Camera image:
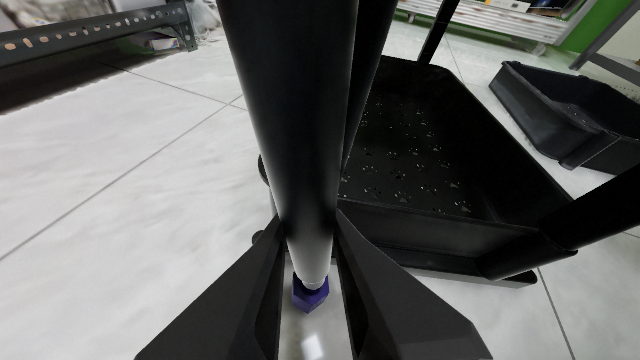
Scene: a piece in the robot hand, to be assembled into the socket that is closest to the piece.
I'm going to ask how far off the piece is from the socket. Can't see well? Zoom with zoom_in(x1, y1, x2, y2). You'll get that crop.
zoom_in(280, 210, 380, 310)
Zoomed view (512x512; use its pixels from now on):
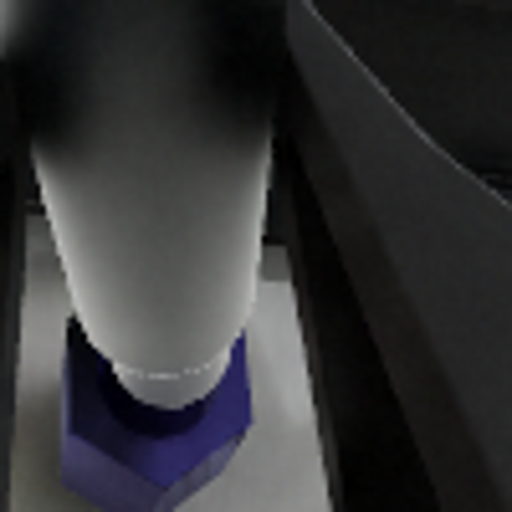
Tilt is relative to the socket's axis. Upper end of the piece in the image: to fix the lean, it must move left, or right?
right
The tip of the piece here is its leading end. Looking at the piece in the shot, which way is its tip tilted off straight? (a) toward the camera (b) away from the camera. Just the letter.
b
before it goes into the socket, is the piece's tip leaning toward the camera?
no
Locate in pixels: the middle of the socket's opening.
(159, 369)
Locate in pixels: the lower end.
(170, 342)
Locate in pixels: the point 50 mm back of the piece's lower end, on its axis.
(161, 240)
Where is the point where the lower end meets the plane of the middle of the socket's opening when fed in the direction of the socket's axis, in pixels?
(161, 369)
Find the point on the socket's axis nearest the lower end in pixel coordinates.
(168, 342)
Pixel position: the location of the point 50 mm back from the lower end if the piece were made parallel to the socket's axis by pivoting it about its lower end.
(208, 232)
